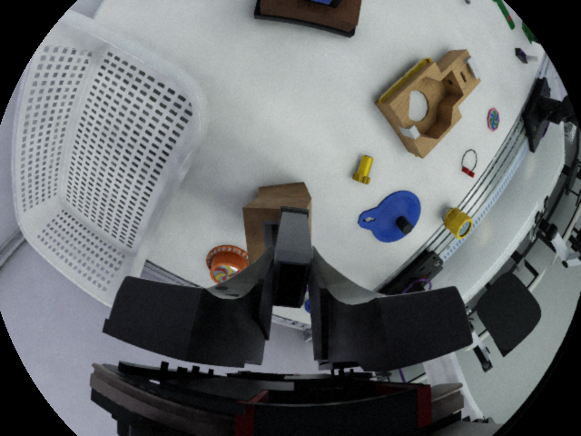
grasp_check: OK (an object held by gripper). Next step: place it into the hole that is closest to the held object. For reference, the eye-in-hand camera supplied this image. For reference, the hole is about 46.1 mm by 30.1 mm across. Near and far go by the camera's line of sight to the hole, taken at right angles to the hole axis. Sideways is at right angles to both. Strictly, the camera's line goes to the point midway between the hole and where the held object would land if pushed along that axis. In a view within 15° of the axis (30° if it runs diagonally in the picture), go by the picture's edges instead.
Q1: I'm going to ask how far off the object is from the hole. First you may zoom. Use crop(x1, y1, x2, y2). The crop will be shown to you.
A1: crop(180, 170, 360, 350)
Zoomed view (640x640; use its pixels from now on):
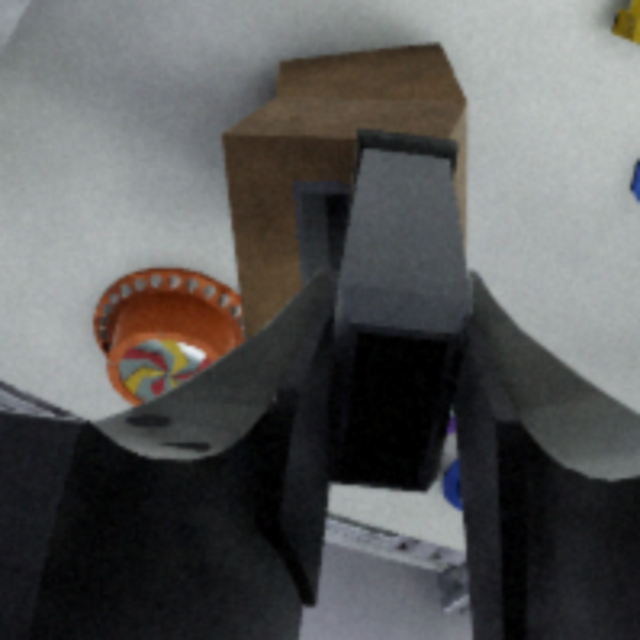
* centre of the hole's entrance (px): (355, 269)
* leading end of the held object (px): (397, 209)
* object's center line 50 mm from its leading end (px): (394, 300)
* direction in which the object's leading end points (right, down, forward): [0.02, -0.32, 0.95]
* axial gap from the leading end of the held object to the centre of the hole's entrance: 7.9 mm
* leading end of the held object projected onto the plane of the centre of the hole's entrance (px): (403, 198)
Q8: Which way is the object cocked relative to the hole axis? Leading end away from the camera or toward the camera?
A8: away
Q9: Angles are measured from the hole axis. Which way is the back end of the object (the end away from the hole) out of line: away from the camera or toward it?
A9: Toward it
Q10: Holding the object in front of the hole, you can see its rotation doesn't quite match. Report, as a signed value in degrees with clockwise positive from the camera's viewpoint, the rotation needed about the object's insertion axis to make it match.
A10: -8.5 degrees
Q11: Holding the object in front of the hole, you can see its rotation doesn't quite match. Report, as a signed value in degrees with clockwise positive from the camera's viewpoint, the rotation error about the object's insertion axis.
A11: +8.5 degrees
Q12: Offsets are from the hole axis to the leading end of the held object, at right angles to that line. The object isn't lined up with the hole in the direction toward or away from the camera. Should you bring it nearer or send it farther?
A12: Farther
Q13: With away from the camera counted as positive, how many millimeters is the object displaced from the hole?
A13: -27.1 mm
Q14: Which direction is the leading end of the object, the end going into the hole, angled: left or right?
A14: left
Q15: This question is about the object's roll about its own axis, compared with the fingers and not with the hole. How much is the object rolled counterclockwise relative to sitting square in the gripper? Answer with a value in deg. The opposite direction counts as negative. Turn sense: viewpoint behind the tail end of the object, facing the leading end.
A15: -6.8
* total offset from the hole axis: 27.1 mm
